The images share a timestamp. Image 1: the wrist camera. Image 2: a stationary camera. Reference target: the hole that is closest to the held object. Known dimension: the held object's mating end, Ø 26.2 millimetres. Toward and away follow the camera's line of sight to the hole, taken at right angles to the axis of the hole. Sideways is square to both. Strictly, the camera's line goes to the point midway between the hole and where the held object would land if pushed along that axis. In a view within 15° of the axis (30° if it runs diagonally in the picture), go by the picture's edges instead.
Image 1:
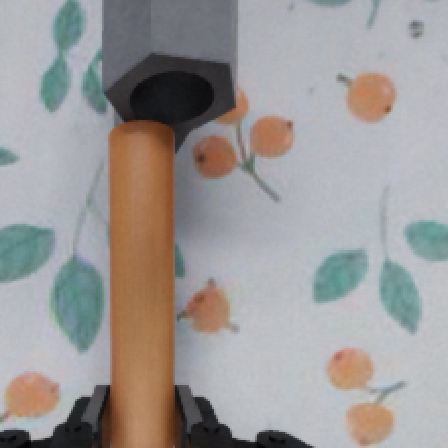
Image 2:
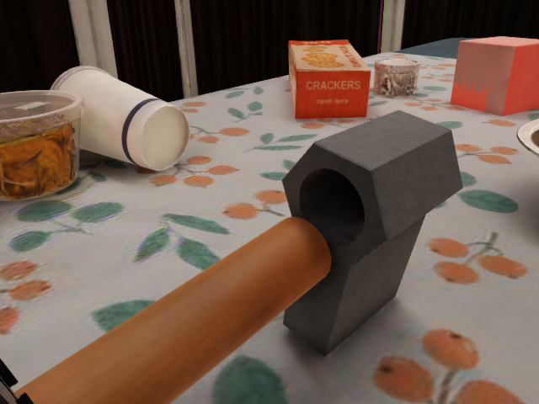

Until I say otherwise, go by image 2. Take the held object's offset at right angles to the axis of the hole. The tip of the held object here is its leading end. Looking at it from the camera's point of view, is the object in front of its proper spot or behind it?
behind
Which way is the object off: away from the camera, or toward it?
away
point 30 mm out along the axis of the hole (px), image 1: (170, 192)
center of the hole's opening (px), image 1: (171, 100)
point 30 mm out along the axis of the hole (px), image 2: (268, 241)
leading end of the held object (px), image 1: (141, 134)
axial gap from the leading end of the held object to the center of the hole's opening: 1.7 mm
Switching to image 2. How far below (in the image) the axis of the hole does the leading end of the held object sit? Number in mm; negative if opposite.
7.6
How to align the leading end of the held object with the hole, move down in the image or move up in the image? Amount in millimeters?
7.6 mm up
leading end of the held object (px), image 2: (304, 247)
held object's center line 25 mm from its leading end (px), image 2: (257, 282)
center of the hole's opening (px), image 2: (330, 208)
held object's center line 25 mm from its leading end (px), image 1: (141, 202)
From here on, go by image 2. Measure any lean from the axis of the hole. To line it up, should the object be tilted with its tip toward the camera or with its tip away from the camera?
Tilt it 3° with its tip away from the camera.
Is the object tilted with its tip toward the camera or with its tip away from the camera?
It's tilted 3° with its tip toward the camera.
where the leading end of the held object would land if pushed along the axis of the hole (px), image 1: (141, 130)
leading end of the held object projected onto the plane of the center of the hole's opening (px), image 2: (307, 245)
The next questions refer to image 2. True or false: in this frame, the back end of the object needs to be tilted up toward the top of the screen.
True
